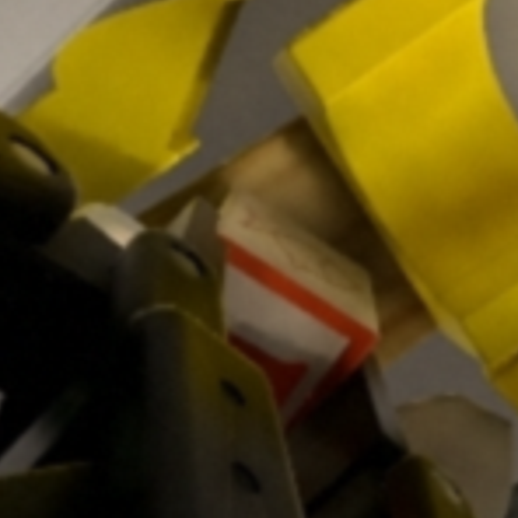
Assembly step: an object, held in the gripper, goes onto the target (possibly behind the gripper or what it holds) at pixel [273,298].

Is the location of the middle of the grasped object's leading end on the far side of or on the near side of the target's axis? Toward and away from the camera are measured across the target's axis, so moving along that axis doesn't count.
Near side

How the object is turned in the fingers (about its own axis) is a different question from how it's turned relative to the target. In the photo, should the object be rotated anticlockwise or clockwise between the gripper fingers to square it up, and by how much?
It should be rotated 10° clockwise between the fingers.

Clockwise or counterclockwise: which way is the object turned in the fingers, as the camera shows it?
counterclockwise

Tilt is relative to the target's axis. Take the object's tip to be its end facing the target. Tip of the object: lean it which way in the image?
Right

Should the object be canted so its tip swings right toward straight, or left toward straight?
Right

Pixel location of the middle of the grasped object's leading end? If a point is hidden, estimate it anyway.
[260, 290]

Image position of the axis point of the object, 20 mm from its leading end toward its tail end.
[252, 330]

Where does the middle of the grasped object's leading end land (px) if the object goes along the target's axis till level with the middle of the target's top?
[262, 284]
